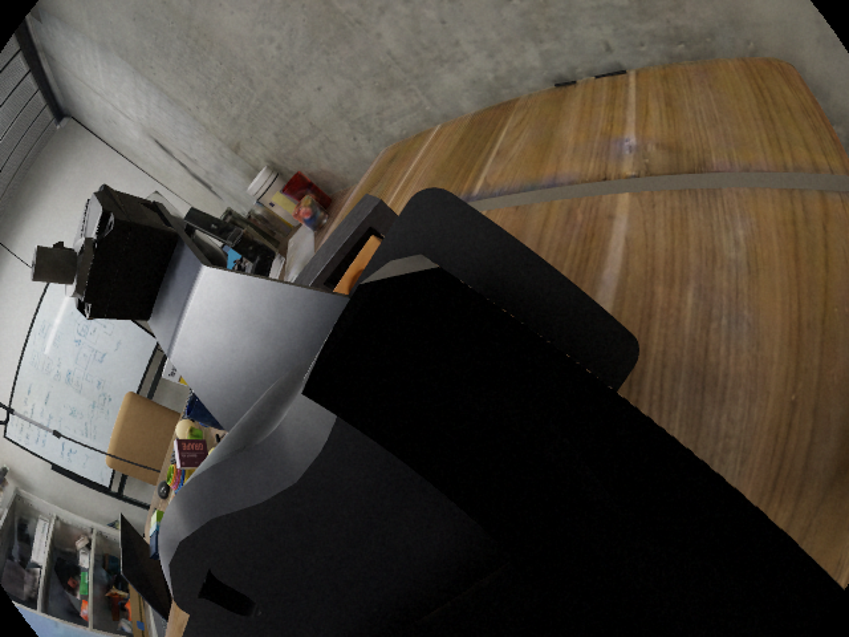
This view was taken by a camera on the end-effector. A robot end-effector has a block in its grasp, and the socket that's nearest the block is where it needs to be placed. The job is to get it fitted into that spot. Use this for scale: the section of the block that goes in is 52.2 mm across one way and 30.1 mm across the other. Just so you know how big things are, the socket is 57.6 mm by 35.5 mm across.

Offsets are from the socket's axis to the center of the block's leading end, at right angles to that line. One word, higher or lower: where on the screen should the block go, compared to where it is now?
lower
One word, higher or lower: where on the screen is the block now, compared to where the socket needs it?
higher
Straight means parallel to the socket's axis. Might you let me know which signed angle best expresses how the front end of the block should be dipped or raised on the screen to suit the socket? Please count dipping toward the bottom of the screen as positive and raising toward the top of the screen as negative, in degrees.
+5.3°
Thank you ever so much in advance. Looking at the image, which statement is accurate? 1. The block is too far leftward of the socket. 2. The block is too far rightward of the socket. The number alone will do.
1
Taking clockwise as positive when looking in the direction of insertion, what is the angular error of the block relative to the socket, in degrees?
-7.6°
